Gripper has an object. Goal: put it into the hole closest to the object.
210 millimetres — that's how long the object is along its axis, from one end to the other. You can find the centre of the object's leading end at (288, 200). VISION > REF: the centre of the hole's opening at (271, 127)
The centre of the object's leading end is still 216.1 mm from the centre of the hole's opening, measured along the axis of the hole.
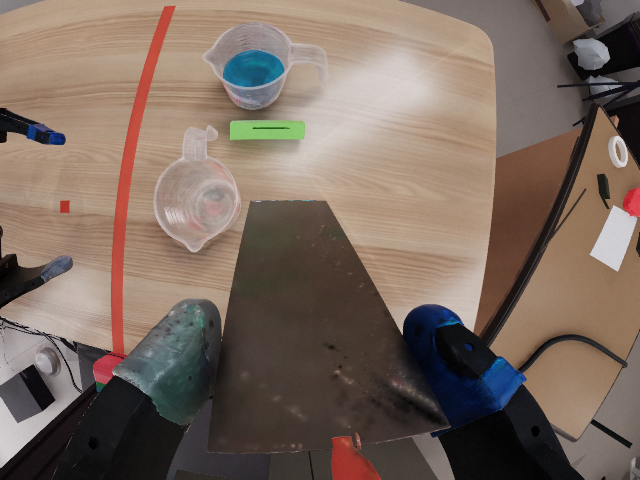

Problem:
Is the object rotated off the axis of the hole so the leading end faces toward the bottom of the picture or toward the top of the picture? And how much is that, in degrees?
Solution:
4.5° down
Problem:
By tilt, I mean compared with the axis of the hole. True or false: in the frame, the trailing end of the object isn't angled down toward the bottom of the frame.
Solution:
True
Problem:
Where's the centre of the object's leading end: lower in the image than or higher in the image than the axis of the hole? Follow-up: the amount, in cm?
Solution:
1.5 cm lower
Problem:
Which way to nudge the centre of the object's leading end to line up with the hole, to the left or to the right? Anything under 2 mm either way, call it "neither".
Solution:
Left
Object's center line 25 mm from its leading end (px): (291, 213)
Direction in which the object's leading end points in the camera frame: [-0.16, -0.38, 0.91]
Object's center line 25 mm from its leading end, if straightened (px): (291, 217)
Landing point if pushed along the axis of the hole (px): (275, 140)
